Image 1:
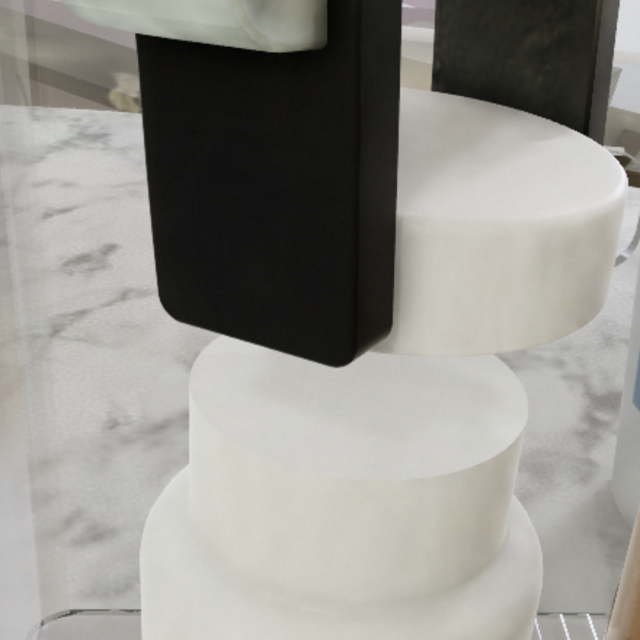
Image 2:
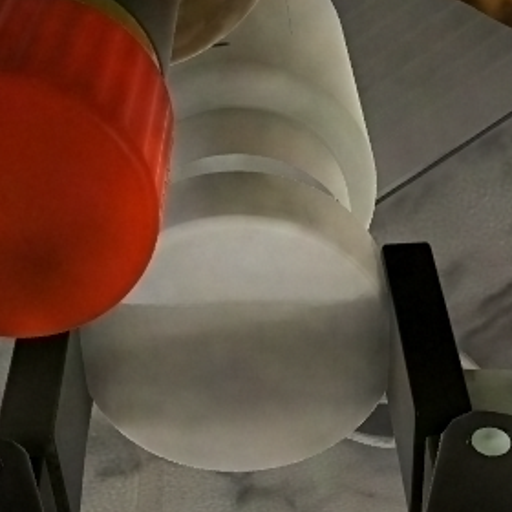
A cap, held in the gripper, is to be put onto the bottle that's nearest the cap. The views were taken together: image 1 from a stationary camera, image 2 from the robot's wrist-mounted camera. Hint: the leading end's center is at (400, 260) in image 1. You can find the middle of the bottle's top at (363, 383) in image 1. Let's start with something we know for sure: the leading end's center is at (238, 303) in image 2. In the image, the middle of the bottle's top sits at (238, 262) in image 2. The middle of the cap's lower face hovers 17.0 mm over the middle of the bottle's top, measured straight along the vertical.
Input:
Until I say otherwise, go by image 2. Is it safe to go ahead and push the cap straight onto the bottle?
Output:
No. Move the cap 3.3 mm further from the camera. Then slide it straight on.
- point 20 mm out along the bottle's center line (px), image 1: (378, 227)
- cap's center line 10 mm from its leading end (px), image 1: (409, 174)
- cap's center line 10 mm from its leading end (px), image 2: (239, 341)
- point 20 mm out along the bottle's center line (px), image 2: (238, 331)
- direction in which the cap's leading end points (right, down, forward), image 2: [-0.07, -0.57, 0.82]
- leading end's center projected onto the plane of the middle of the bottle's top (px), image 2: (237, 245)
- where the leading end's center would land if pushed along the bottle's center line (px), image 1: (386, 392)
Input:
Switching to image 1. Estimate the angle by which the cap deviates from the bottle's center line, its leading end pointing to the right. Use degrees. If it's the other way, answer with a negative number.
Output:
0
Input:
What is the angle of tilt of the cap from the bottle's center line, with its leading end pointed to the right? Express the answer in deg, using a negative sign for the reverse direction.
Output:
0
